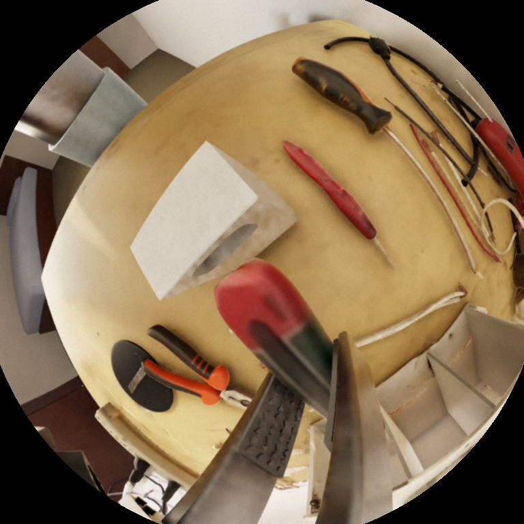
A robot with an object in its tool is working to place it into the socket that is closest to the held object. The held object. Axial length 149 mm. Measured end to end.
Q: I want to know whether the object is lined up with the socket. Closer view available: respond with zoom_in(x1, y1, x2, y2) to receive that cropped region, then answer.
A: zoom_in(100, 150, 370, 420)
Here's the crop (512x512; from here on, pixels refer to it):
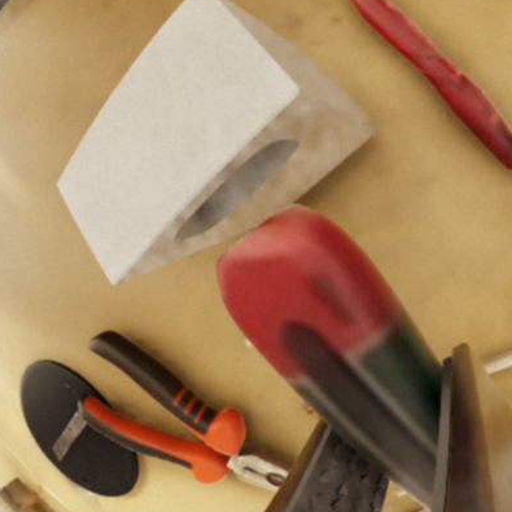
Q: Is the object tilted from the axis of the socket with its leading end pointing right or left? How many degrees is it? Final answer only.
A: Left, 0.4°
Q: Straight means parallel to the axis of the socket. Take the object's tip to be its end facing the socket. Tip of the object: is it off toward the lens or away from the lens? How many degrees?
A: Toward the lens, 4.8°
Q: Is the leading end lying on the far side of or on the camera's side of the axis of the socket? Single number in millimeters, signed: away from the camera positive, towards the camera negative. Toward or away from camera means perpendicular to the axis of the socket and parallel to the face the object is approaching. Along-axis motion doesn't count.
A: -3.3
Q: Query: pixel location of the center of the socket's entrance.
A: x=235, y=192
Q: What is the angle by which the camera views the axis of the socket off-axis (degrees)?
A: 76.0°
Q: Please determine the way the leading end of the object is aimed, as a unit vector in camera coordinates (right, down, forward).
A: [-0.61, -0.79, 0.00]
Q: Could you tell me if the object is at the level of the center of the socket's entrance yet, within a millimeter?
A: No
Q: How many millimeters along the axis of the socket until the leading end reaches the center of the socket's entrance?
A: 9.5 mm
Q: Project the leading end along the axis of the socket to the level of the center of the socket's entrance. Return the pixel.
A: x=226, y=194
